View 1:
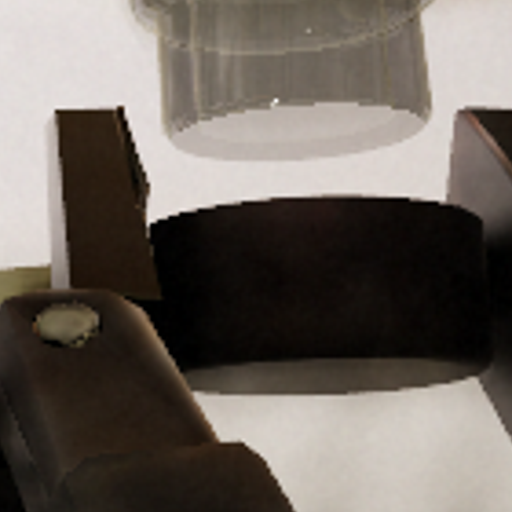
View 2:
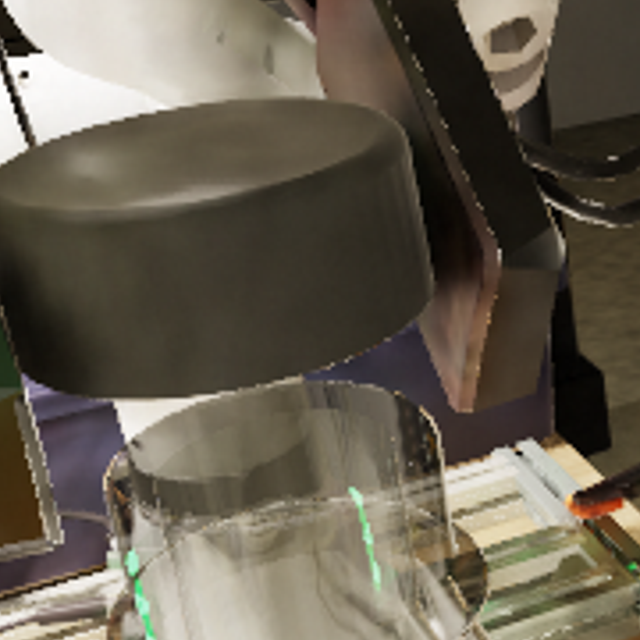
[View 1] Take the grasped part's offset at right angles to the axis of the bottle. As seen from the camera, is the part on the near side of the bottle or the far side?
near
